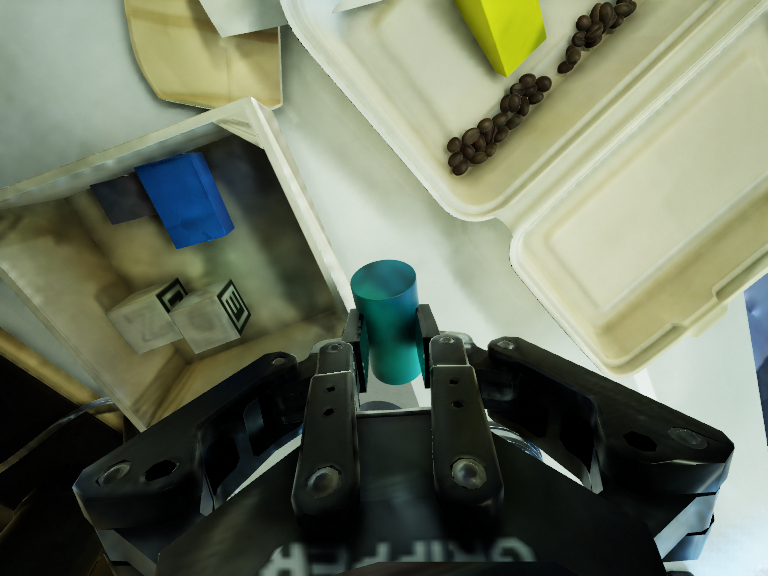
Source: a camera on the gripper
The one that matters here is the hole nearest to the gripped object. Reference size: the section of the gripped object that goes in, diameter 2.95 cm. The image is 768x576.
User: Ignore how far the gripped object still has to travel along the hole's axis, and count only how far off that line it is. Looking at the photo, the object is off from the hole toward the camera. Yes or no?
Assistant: No

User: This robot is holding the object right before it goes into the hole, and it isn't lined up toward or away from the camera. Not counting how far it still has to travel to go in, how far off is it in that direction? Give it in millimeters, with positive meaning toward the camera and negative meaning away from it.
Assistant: -5.6 mm

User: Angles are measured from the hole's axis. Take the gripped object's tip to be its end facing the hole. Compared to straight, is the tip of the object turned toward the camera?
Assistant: No

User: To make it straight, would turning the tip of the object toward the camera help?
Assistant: Yes

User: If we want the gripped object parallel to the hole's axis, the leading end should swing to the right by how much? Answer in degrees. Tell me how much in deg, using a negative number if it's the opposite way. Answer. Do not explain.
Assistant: -13

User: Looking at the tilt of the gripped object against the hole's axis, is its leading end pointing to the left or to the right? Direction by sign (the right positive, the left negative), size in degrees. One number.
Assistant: 13

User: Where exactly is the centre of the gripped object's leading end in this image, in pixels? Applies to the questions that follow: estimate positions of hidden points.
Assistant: [397, 362]

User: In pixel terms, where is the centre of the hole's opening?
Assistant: [381, 421]

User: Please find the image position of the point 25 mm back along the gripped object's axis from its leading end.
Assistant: [391, 331]

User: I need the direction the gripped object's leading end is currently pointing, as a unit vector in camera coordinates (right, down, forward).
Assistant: [0.14, 0.78, 0.62]

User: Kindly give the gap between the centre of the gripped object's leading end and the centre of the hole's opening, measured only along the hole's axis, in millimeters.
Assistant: 36.5

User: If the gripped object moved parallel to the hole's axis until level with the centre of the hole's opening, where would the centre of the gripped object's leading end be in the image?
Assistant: [388, 415]

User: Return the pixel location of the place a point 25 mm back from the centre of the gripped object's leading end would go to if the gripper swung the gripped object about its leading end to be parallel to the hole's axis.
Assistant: [404, 322]
